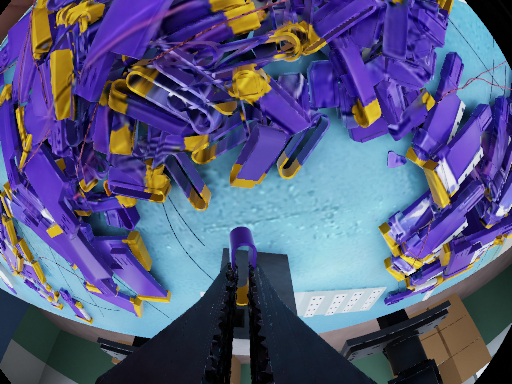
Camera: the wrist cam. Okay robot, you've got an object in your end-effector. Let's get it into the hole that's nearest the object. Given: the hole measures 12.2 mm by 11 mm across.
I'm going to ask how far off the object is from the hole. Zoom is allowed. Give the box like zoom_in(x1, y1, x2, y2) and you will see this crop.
zoom_in(180, 220, 320, 360)
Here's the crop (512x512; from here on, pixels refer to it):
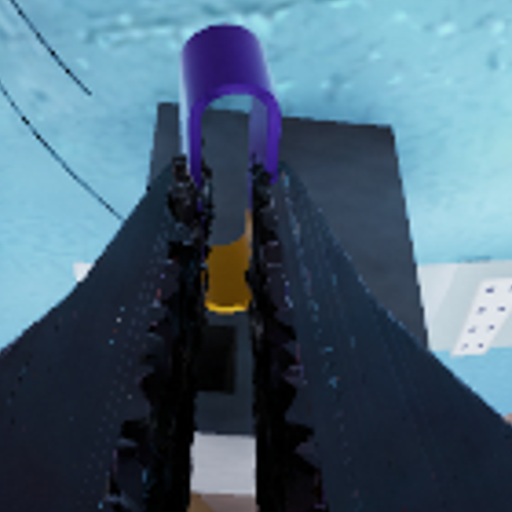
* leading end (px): (226, 281)
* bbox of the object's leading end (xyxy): [196, 249, 257, 315]
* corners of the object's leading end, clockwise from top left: (196, 253), (244, 249), (257, 310), (205, 315)
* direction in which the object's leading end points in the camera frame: [-0.05, 0.90, 0.43]
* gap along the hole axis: 18.8 mm
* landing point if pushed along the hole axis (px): (211, 342)
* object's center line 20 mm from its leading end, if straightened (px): (246, 193)
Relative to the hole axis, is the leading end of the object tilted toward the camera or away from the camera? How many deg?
3° toward
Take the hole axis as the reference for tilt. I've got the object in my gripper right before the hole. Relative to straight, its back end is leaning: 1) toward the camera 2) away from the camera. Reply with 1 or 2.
2
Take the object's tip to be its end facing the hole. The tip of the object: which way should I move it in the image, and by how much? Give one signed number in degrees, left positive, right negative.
7°
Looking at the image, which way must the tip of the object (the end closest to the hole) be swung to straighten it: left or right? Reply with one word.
left
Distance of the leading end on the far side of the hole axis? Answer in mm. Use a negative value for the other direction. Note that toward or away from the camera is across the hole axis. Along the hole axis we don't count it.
3.0
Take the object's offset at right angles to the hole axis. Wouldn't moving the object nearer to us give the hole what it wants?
Yes
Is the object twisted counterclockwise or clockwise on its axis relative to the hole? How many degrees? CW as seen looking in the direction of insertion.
9° counterclockwise
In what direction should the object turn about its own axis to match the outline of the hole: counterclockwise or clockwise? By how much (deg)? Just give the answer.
9° clockwise
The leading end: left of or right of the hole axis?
right
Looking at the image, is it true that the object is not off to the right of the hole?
No
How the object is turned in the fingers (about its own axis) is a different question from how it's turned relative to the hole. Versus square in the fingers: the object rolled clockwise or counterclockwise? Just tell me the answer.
counterclockwise
